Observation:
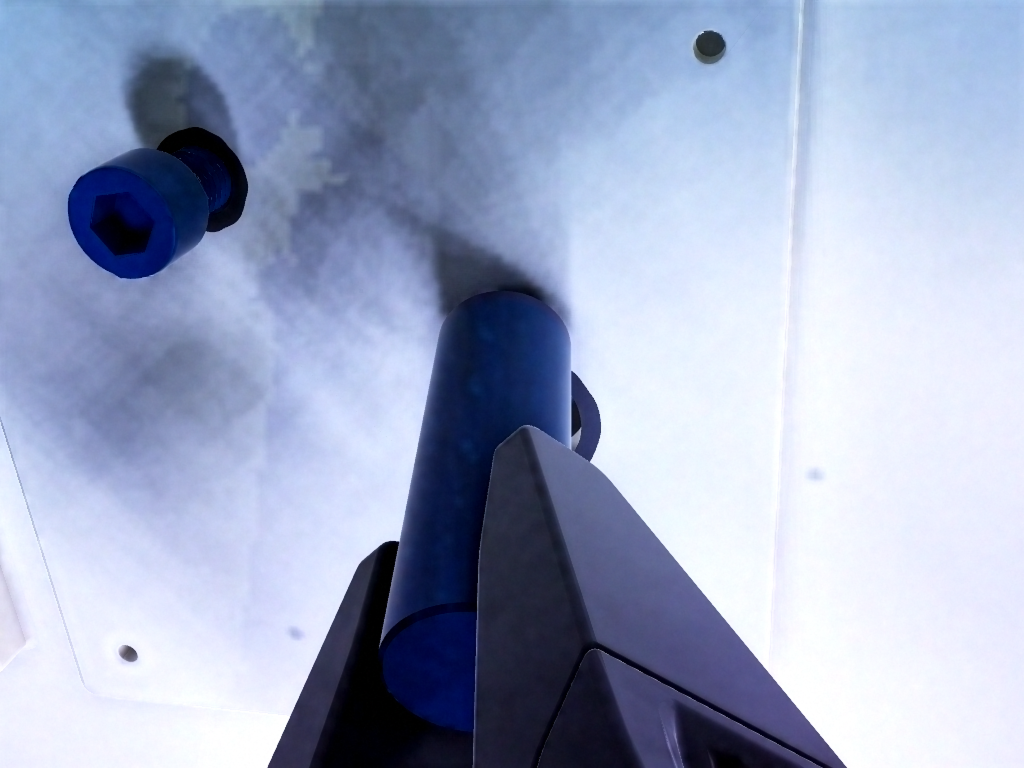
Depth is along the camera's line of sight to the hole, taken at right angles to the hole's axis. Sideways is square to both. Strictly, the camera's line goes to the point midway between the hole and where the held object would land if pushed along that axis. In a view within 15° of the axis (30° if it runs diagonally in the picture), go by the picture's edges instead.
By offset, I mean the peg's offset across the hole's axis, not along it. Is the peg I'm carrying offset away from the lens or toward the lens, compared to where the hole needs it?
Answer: It's offset toward the lens.

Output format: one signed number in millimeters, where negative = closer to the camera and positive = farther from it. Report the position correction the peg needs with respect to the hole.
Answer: 11.1

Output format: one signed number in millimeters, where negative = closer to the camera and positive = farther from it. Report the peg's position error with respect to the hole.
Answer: -11.1

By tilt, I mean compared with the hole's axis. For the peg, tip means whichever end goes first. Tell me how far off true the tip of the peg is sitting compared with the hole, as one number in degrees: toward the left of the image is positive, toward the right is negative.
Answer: 11°

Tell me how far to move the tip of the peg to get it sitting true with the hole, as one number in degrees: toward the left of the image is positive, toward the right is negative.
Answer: -11°

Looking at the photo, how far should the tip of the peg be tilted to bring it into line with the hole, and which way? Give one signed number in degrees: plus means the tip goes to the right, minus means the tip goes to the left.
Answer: 11°

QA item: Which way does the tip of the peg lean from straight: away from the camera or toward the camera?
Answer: The tip leans 5° toward the camera.

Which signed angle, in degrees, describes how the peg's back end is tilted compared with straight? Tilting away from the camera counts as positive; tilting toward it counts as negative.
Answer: +5°

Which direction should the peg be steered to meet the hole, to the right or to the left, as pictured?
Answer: It should be steered to the right.

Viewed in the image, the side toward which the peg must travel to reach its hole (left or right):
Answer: Right

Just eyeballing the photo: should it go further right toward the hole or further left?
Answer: It should go further right.
